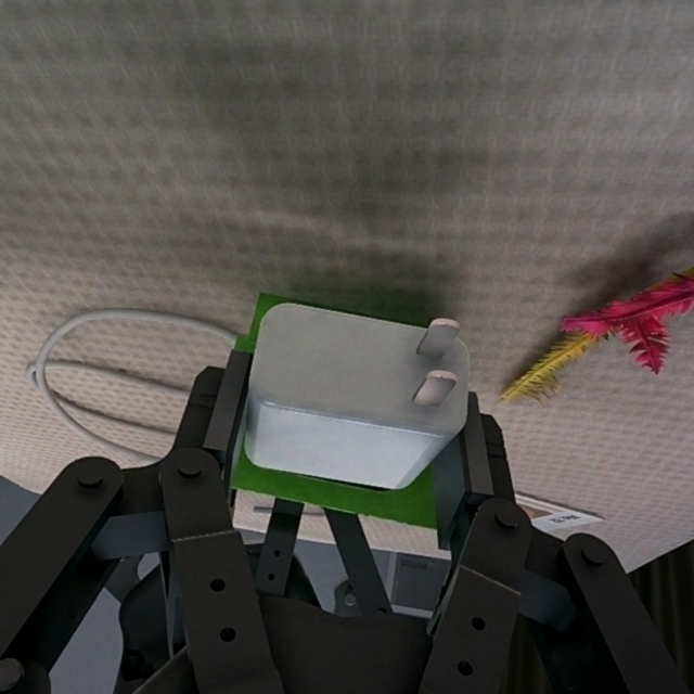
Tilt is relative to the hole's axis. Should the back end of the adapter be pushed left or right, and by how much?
Left, 6°
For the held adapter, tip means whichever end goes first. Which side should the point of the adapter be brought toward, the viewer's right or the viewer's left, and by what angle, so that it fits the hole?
The viewer's right, 6°
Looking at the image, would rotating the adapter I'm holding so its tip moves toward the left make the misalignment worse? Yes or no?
Yes
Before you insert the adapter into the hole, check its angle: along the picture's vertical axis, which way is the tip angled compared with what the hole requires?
Down
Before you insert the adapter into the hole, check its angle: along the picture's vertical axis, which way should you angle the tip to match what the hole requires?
Up
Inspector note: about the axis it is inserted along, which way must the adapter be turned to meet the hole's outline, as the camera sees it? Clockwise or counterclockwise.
clockwise
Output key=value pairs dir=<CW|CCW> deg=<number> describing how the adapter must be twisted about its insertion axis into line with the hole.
dir=CW deg=3
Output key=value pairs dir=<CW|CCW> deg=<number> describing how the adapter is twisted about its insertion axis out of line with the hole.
dir=CCW deg=3
